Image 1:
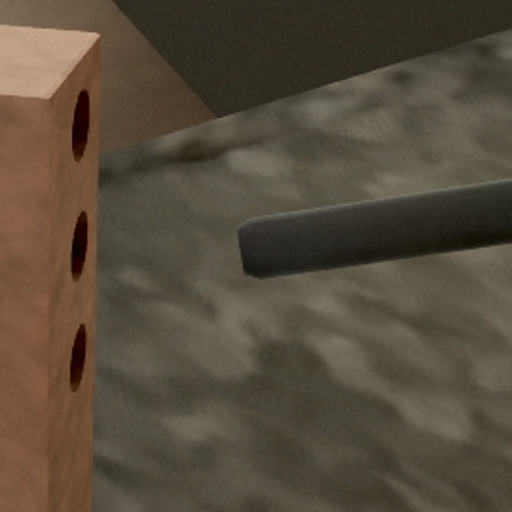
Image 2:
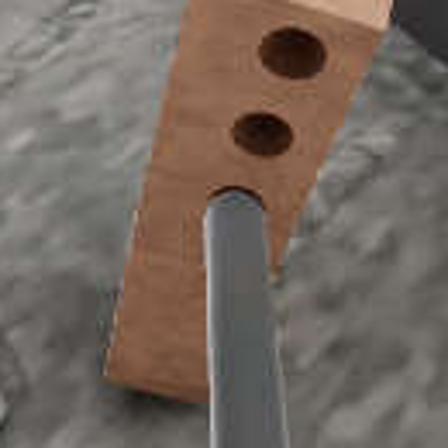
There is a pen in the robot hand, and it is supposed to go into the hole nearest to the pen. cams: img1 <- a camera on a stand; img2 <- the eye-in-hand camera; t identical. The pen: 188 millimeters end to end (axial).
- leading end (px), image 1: (240, 251)
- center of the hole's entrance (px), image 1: (79, 246)
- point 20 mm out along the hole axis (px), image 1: (240, 265)
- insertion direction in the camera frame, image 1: [-0.97, -0.10, 0.20]
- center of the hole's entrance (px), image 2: (262, 135)
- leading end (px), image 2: (234, 209)
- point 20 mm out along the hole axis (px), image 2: (236, 222)
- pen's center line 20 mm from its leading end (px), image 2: (240, 300)
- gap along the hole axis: 20.0 mm
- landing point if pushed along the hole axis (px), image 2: (260, 122)
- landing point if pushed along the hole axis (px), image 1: (78, 232)
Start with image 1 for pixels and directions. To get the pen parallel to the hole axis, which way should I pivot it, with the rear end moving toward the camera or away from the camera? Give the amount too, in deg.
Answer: toward, 4°
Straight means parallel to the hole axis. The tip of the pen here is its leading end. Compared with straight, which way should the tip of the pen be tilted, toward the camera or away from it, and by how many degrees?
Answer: Away from the camera, 4°
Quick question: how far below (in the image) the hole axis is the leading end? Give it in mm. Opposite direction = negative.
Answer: -1.6
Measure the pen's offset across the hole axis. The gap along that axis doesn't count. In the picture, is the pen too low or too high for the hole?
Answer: It's too high in the picture.
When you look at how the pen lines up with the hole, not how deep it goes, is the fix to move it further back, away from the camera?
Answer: Yes
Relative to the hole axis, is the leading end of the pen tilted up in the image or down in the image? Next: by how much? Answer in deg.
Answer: down, 15°
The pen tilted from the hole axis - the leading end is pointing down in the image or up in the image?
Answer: down
